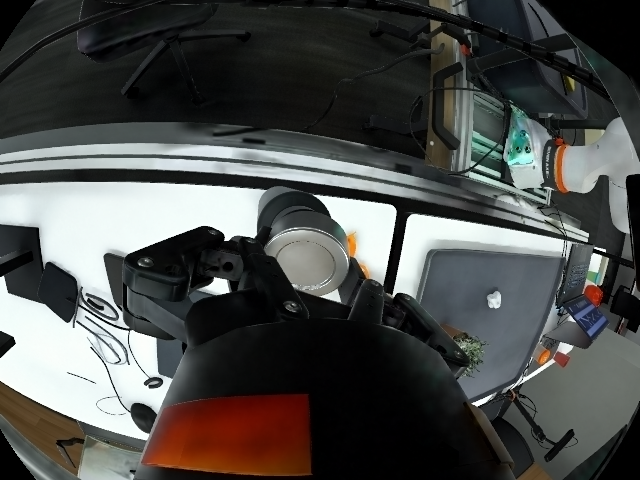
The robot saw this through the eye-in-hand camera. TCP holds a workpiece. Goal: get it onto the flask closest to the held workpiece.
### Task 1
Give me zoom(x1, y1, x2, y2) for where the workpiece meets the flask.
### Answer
zoom(250, 200, 370, 320)
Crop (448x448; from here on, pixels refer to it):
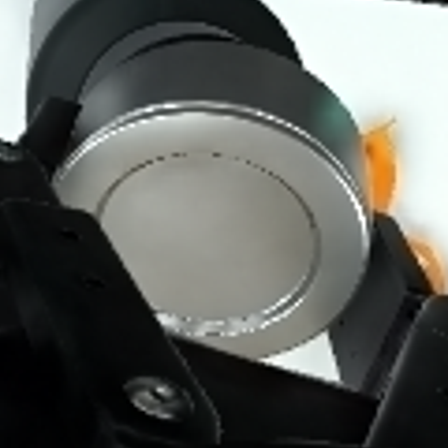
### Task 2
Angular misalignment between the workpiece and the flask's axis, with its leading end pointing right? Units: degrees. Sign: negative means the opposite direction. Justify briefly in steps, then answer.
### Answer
Leading end at [215, 175]
20 mm back along its center line: [205, 243]
If it were straight, that would be at [237, 206]
The difference has a component of 30.2 px left
At about 5.92 px/mm, that's 30.2 / 5.92 = 5.1 mm
Its tail end leans asin(5.1 / 20) = 15° that way, so its leading end points right
=> 15
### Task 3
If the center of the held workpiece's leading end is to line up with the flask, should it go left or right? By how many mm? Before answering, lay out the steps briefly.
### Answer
Leading end at [215, 175], flask at [196, 150]
Gap along the axis ≈ 22.0 mm
Pushed straight on, it lands at [196, 149]
Its miss has a component of 0.7 px left
Scale that way ≈ 4.78 px/mm
Offset = 0.7 / 4.78 = 0.1 mm
=> 0.1 mm right
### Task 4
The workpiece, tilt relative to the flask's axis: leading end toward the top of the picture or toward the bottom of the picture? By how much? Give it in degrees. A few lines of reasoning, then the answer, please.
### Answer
Leading end at [215, 175]
20 mm back along its center line: [205, 243]
If it were straight, that would be at [237, 206]
The difference has a component of 38.5 px toward the bottom of the picture
At about 5.72 px/mm, that's 38.5 / 5.72 = 6.7 mm
Its tail end leans asin(6.7 / 20) = 20° that way, so its leading end points toward the top of the picture
=> 20° up
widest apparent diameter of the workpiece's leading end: 303 px
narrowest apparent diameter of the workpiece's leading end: 249 px
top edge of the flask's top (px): [195, 32]
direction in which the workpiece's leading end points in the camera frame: [0.04, -0.54, 0.84]
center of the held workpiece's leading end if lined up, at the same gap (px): [216, 177]
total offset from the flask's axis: 0.3 mm
